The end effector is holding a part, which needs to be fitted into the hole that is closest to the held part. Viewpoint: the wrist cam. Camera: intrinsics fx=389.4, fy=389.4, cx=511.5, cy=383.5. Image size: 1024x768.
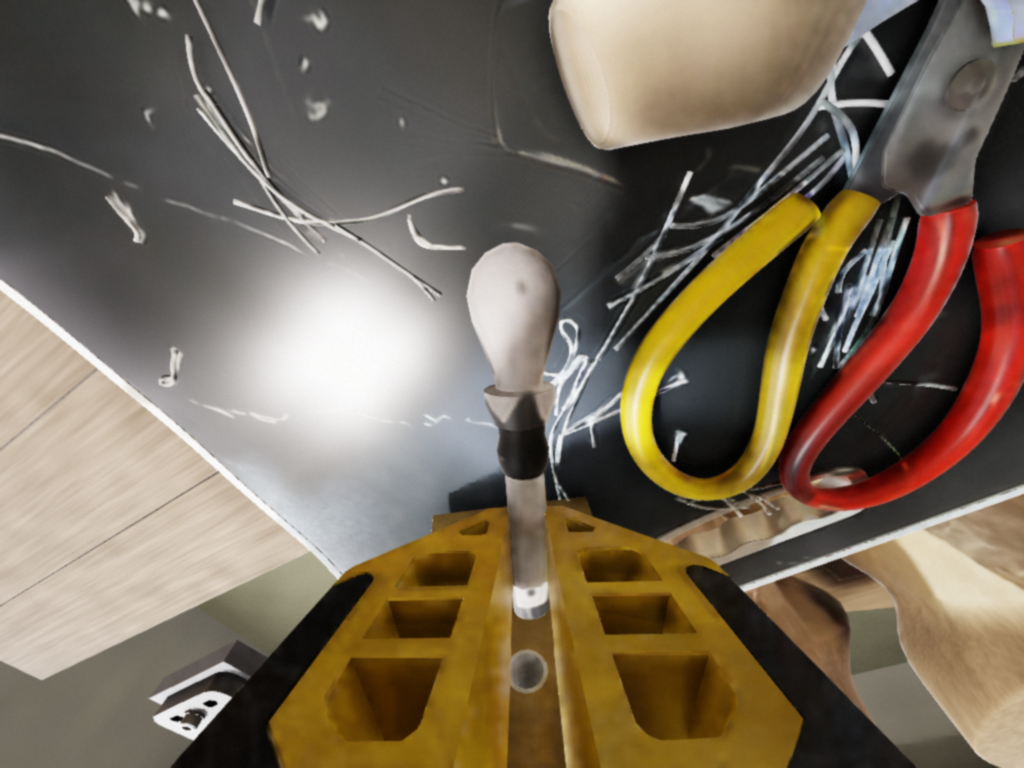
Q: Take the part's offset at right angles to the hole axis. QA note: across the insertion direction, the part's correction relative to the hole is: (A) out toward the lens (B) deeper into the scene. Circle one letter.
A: B

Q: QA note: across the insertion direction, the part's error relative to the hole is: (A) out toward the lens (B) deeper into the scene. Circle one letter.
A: A

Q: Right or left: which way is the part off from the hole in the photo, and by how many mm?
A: Right, 2.5 mm

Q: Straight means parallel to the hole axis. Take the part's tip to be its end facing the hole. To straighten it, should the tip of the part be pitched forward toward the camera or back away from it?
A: The tip should be pitched back away from the camera.

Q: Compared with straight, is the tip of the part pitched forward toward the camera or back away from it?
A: The tip is pitched forward toward the camera.
